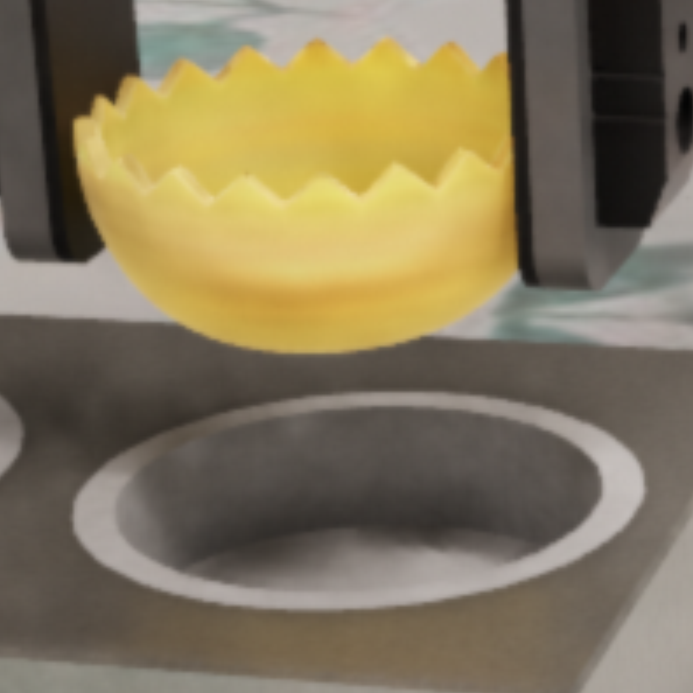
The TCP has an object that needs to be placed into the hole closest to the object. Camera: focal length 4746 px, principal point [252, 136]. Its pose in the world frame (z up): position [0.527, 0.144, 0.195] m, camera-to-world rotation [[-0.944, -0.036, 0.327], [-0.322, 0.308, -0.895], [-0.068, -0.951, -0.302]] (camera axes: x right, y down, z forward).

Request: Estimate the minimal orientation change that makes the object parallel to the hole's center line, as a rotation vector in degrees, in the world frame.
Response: [-1, 0, 0]
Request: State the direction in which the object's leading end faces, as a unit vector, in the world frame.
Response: [0.00, 0.01, -1.00]
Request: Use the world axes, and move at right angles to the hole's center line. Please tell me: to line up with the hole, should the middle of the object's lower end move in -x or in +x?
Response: -x
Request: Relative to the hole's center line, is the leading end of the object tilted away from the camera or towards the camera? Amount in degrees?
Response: 1° towards
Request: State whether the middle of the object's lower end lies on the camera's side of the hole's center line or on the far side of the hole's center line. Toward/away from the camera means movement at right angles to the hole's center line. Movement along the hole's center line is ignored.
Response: far side
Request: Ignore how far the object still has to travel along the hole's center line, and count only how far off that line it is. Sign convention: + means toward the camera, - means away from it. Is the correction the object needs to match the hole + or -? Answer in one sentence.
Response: The correction is +.
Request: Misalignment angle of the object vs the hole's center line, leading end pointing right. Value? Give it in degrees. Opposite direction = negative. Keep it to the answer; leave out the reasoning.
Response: 0
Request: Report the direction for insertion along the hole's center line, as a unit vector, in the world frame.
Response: [0.00, 0.00, -1.00]
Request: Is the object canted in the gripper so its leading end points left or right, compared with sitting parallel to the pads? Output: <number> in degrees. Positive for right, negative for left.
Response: 0
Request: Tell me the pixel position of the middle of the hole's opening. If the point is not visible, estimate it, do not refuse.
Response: [357, 494]
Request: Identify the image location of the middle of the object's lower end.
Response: [332, 315]
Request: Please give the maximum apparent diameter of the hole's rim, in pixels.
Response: 488
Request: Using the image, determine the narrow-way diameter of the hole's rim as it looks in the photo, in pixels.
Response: 183
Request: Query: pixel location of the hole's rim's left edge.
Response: [113, 510]
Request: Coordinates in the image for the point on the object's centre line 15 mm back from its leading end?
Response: [322, 168]
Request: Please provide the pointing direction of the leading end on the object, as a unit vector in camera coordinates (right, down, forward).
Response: [0.07, 0.95, 0.29]
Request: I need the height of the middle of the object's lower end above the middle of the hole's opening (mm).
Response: 15
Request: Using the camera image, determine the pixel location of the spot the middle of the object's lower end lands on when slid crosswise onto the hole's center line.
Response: [348, 349]
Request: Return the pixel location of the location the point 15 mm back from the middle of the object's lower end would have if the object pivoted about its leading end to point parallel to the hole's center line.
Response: [322, 168]
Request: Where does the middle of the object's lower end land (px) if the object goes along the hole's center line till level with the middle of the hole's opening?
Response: [342, 458]
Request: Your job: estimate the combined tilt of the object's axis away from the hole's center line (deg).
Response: 1
